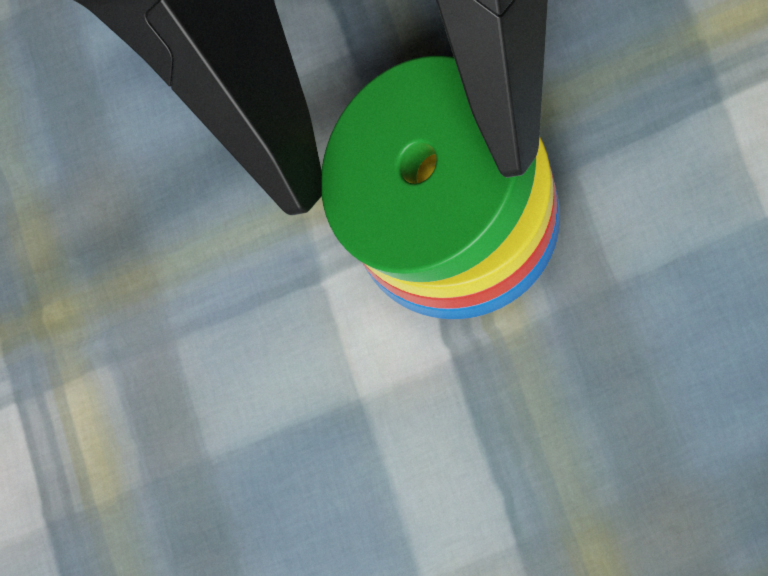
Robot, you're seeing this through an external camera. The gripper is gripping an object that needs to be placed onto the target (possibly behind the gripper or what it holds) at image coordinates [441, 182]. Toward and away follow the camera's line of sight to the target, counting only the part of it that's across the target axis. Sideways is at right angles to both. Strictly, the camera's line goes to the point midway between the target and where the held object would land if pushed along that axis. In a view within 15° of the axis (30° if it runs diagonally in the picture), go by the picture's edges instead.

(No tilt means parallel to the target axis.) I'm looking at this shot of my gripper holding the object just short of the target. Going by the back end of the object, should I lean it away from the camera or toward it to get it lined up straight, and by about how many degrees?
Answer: Toward the camera, 8°

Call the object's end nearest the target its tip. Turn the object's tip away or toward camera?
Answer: away

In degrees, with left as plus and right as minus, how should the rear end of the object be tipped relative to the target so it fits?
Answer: -20°

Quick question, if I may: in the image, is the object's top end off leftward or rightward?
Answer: It is off 20° leftward.

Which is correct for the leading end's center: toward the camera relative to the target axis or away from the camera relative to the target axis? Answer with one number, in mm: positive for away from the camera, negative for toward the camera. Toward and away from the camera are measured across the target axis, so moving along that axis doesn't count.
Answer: -2.6

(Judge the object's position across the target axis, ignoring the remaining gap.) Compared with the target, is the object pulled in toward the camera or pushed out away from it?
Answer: Pulled in
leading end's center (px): (436, 174)
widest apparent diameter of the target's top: 220 px
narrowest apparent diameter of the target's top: 204 px
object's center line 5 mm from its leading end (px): (423, 166)
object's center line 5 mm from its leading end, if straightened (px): (433, 165)
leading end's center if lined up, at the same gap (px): (433, 162)
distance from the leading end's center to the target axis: 2.6 mm
